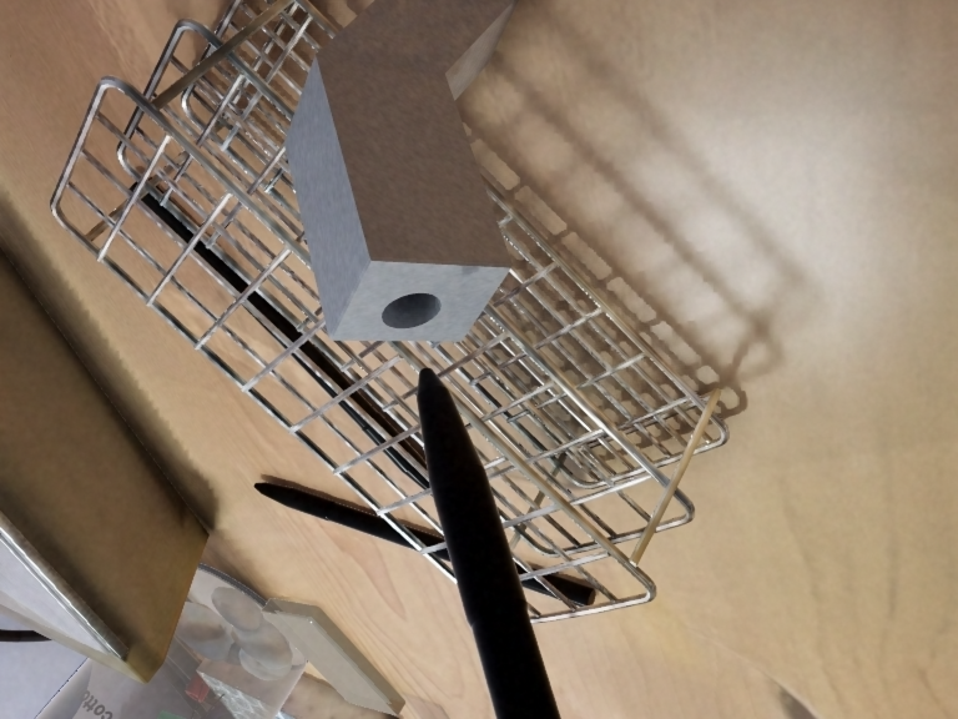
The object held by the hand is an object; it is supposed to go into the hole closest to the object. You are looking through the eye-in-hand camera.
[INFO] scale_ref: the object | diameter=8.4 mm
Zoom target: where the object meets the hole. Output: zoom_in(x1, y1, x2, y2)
zoom_in(290, 220, 640, 570)
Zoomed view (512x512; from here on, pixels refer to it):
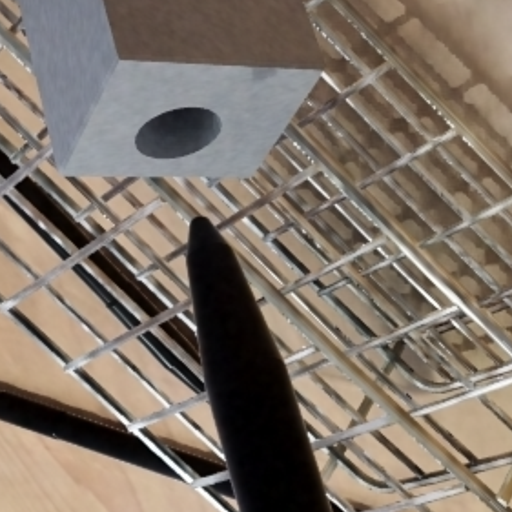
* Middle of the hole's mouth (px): (178, 133)
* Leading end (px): (198, 219)
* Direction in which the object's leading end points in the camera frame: [-0.26, -0.79, 0.56]
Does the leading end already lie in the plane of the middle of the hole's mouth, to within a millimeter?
No
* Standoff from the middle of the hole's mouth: 9.7 mm
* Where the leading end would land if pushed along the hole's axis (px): (177, 145)
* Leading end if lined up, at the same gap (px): (199, 208)
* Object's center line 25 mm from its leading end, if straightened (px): (259, 433)
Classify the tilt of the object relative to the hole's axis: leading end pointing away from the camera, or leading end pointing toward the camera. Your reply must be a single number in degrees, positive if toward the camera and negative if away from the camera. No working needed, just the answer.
-5
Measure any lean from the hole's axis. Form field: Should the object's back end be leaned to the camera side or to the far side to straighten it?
The back end should be leaned 5° to the far side.
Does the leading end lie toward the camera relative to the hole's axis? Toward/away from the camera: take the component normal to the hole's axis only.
No
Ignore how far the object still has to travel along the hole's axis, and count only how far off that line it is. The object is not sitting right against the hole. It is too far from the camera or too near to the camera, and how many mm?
Too far from the camera, by 2.3 mm.
